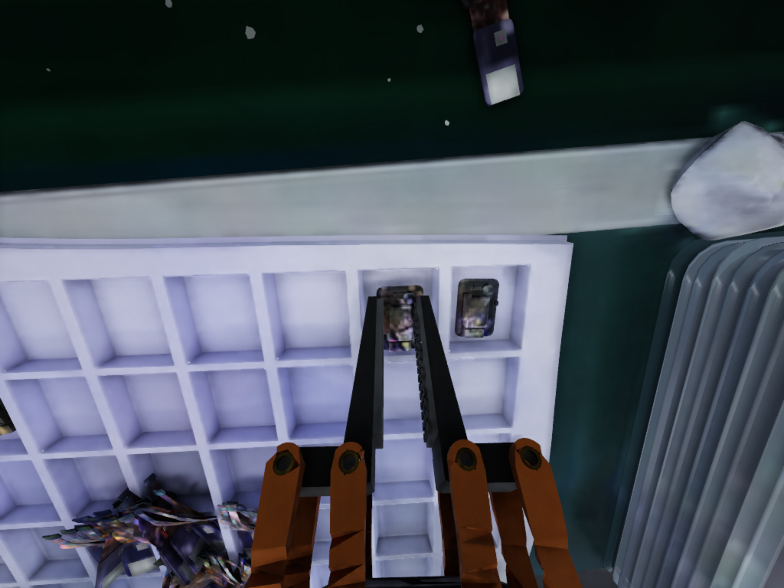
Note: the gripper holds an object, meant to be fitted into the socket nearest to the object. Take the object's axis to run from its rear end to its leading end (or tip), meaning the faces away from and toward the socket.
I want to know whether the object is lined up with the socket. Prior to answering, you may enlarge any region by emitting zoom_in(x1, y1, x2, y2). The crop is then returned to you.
zoom_in(300, 210, 470, 380)
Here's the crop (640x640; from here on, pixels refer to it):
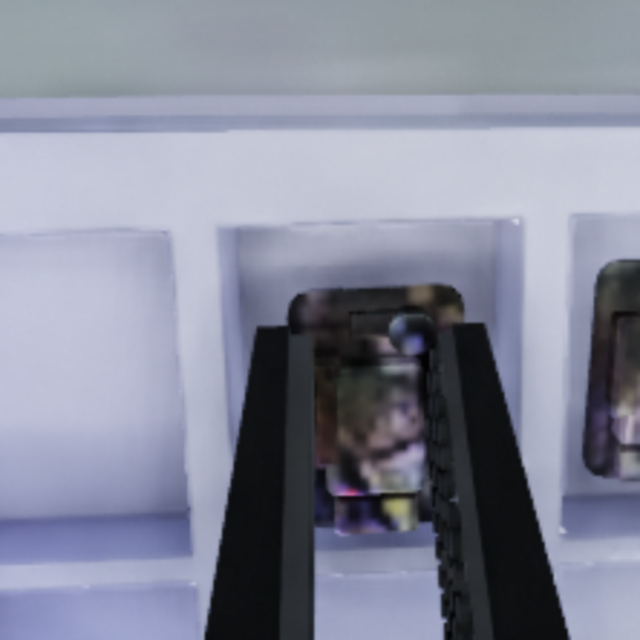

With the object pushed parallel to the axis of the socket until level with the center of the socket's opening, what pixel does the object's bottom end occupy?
[375, 393]

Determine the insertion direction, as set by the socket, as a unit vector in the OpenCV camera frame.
[-0.04, -0.26, 0.97]

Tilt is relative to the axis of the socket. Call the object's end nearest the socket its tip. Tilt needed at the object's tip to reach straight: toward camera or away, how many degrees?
Away, 4°

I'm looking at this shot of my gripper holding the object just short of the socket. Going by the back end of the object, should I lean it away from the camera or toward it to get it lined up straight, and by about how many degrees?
Toward the camera, 4°

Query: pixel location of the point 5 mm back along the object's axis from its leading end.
[381, 422]

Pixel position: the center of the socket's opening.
[375, 392]

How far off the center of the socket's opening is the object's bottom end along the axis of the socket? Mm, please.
7 mm

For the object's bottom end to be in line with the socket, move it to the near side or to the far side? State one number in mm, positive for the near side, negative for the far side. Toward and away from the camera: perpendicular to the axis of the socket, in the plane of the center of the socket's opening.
0

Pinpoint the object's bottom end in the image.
[378, 408]

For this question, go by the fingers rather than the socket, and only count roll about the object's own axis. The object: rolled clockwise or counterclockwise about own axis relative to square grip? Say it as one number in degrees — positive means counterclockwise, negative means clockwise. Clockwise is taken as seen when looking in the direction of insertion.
2

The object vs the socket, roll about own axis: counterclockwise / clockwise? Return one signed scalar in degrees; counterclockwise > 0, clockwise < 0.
1

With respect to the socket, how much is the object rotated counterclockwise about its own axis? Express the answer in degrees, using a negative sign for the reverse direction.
1

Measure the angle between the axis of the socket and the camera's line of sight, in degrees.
20 degrees
